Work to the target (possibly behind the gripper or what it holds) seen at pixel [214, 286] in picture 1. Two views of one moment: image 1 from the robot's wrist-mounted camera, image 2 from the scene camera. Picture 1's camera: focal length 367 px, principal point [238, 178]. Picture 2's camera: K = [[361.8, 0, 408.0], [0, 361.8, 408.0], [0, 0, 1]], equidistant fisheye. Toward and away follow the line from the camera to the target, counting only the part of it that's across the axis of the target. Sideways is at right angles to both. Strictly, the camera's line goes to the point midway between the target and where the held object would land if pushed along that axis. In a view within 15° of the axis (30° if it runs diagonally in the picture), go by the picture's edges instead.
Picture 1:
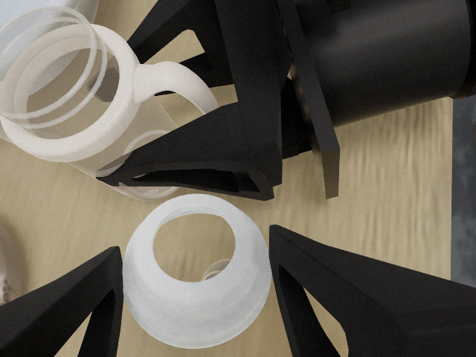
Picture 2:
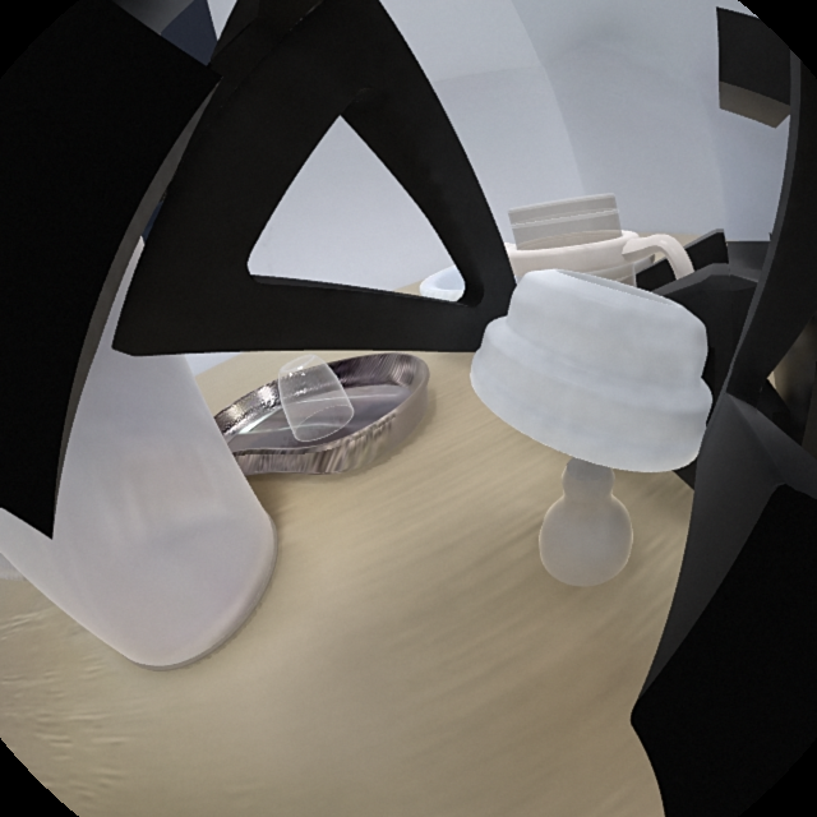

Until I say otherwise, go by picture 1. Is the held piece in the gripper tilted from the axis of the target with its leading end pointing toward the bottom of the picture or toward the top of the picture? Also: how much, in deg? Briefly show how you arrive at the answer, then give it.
Leading end at [198, 270]
20 mm back along its center line: [195, 246]
If it were straight, that would be at [179, 266]
The difference has a component of 19.9 px toward the top of the picture
At about 3.33 px/mm, that's 19.9 / 3.33 = 6.0 mm
Its back end leans asin(6.0 / 20) = 17° that way, so its leading end points toward the bottom of the picture
So: Down, 17 deg

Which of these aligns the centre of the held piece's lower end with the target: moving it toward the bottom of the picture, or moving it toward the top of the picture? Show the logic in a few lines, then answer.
Leading end at [198, 270], target at [214, 286]
Gap along the axis ≈ 12.8 mm
Pushed straight on, it lands at [207, 272]
Its miss has a component of 14.4 px toward the top of the picture
Scale that way ≈ 2.7 px/mm
Offset = 14.4 / 2.7 = 5.3 mm
So: Down

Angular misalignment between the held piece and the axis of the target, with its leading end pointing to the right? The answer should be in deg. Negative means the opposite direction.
-12

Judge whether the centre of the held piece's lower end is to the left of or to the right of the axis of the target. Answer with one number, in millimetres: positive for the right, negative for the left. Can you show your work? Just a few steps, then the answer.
Leading end at [198, 270], target at [214, 286]
Gap along the axis ≈ 12.8 mm
Pushed straight on, it lands at [207, 272]
Its miss has a component of 7.3 px to the left
Scale that way ≈ 2.53 px/mm
Offset = 7.3 / 2.53 = 2.9 mm
So: -2.9
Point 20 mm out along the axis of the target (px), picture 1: [200, 285]
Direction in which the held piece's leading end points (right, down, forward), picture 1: [-0.04, 0.57, 0.82]
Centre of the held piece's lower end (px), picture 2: [589, 397]
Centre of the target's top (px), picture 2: [588, 463]
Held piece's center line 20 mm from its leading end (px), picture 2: [614, 304]
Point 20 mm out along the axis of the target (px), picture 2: [584, 380]
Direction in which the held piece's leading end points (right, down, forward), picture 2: [-0.08, 0.87, 0.48]
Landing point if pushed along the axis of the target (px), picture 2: [591, 446]

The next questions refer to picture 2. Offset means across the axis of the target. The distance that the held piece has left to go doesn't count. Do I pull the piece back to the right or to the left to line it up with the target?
left

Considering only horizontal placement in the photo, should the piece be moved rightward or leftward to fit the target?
It should be moved leftward.
